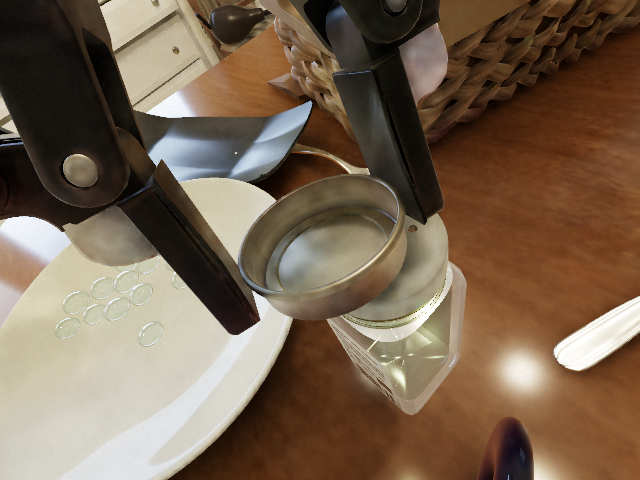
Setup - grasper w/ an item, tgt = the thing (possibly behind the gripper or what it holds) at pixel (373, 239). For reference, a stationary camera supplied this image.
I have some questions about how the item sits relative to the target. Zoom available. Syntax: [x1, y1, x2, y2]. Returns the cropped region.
[190, 80, 580, 470]
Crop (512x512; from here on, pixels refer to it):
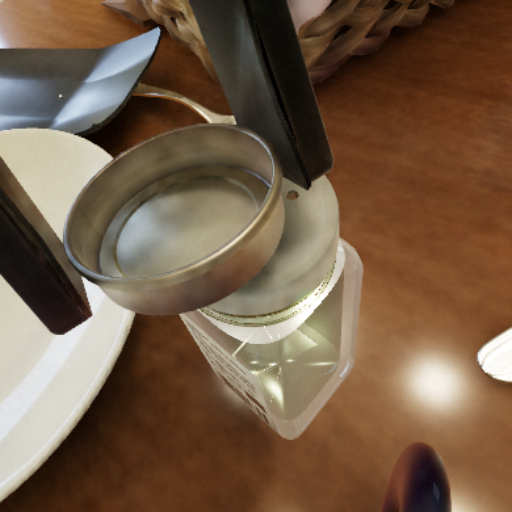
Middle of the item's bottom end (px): (185, 231)
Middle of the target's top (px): (240, 209)
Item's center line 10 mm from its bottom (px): (167, 196)
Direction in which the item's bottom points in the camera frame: [0.36, 0.71, 0.61]
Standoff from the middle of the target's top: 6 mm
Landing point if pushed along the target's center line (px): (192, 246)
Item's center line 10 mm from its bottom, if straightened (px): (171, 201)

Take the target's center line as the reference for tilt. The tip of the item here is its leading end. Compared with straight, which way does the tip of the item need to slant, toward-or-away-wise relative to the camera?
Away from the camera

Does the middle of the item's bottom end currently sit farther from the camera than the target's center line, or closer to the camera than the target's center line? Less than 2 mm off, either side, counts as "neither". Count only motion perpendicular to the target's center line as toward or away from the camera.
Closer

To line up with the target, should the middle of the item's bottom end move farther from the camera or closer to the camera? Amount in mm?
Farther, 5 mm
